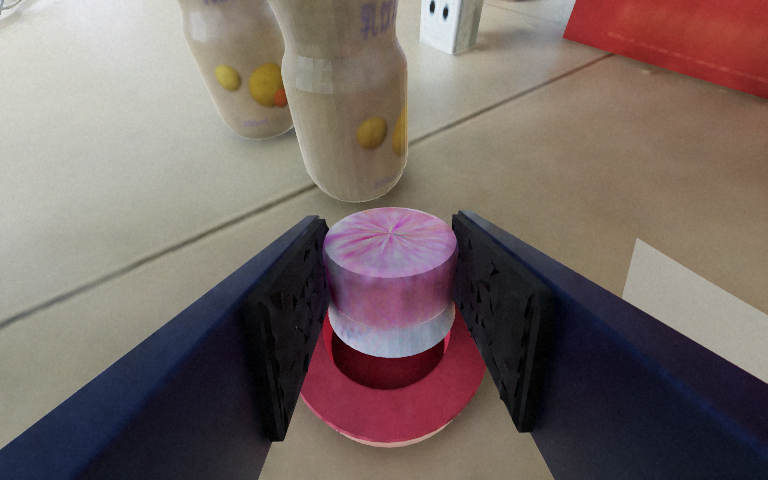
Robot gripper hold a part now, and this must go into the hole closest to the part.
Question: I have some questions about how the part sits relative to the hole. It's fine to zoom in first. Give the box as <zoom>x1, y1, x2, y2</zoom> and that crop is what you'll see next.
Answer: <zoom>250, 180, 550, 480</zoom>
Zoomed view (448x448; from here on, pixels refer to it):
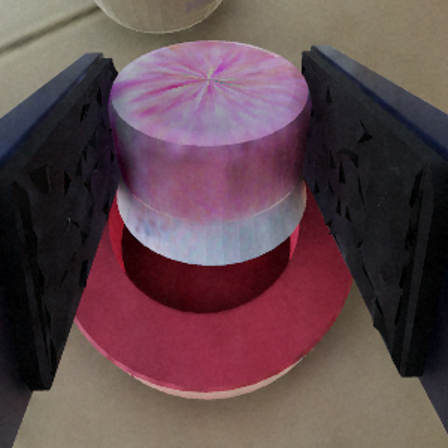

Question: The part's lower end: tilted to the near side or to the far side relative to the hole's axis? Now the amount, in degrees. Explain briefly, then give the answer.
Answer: Lower end at [211, 183]
20 mm back along its center line: [209, 104]
If it were straight, that would be at [208, 131]
The difference has a component of 30.4 px to the far side
At about 4.64 px/mm, that's 30.4 / 4.64 = 6.6 mm
Its top leans asin(6.6 / 20) = 19° that way, so its lower end points to the near side
Final answer: near side, 19 degrees

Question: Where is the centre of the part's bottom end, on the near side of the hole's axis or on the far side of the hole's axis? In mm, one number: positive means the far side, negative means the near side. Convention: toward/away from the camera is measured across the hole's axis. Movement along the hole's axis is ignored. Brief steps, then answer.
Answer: Lower end at [211, 183], hole at [203, 209]
Gap along the axis ≈ 8.6 mm
Pushed straight in, it lands at [211, 201]
Its miss has a component of 7.6 px to the far side
Scale that way ≈ 4.27 px/mm
Offset = 7.6 / 4.27 = 1.8 mm
Final answer: 1.8
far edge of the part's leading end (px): [206, 127]
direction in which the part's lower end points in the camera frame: [0.02, 0.84, 0.54]
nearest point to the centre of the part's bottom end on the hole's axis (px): [201, 192]
